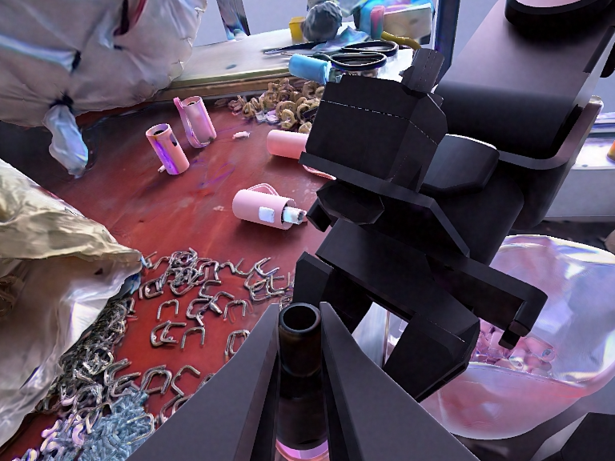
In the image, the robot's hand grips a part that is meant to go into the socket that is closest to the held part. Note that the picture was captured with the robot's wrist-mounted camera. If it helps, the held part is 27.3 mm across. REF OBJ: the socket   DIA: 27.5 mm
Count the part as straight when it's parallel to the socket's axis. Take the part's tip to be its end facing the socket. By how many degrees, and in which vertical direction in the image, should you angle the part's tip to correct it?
15.1° up
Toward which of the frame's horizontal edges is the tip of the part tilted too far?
Toward the bottom edge
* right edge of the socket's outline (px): x=340, y=415
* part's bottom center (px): x=302, y=413
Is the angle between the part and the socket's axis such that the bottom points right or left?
left
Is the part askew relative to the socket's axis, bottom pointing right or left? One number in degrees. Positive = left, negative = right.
9.1
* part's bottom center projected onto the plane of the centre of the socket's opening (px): x=305, y=417
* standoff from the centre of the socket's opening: 5.1 mm
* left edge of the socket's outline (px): x=272, y=418
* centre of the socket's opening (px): x=306, y=417
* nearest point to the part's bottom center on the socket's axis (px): x=303, y=413
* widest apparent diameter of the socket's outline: 78 px
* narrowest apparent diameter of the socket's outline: 66 px
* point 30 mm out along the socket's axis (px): x=290, y=392
